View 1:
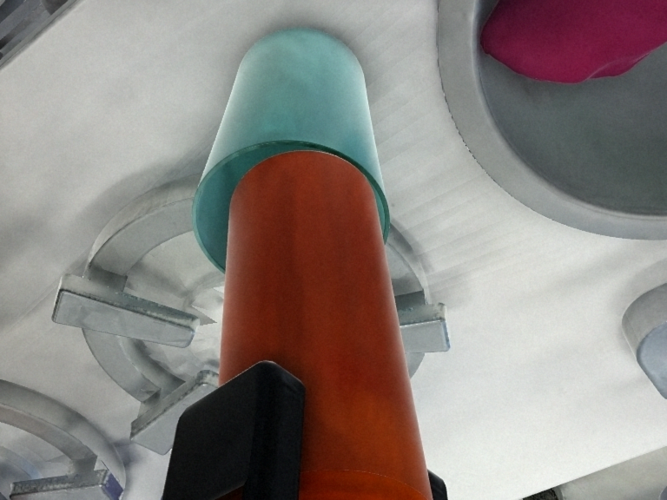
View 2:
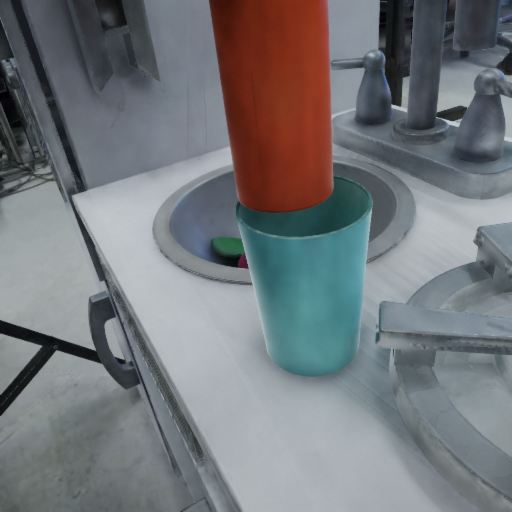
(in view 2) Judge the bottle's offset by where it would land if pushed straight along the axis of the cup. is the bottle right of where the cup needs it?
no
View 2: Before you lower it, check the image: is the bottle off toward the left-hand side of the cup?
Yes
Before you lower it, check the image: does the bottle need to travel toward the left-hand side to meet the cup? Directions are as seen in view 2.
No
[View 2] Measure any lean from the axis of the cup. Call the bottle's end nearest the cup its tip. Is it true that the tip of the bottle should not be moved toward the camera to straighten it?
Yes
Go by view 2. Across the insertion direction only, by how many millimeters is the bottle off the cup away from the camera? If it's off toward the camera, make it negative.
+3.8 mm
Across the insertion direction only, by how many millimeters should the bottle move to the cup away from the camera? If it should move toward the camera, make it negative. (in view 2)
-3.8 mm
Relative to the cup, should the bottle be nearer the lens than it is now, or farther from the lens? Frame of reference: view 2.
Nearer
